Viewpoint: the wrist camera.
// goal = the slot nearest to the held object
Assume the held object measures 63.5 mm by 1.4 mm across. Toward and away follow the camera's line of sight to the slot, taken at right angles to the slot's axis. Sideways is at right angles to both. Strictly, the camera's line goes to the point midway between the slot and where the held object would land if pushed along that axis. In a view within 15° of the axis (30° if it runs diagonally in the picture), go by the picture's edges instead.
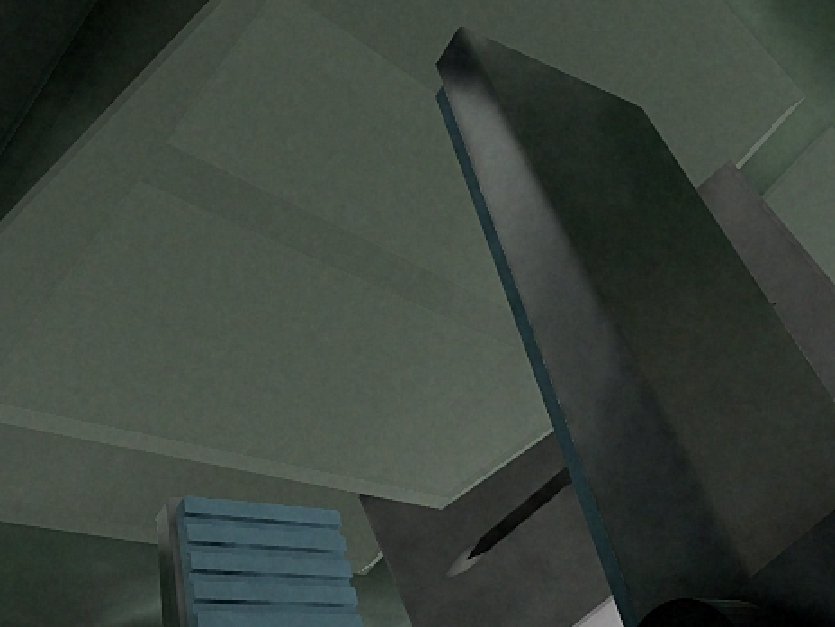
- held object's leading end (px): [580, 411]
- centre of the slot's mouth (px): [601, 447]
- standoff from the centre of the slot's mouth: 12 mm
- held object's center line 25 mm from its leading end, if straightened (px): [489, 359]
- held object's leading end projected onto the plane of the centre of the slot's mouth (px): [617, 433]

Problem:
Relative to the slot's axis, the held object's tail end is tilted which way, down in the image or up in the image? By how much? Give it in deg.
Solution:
5 degrees down

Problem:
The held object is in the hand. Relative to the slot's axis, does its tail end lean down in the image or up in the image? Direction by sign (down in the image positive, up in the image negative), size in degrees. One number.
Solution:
5

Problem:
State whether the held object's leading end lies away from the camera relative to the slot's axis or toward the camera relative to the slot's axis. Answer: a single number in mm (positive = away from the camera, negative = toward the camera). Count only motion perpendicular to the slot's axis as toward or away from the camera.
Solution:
-2

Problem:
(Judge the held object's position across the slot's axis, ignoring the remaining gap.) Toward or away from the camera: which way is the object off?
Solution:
Toward the camera

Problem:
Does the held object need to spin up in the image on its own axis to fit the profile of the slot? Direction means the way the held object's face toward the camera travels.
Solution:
yes
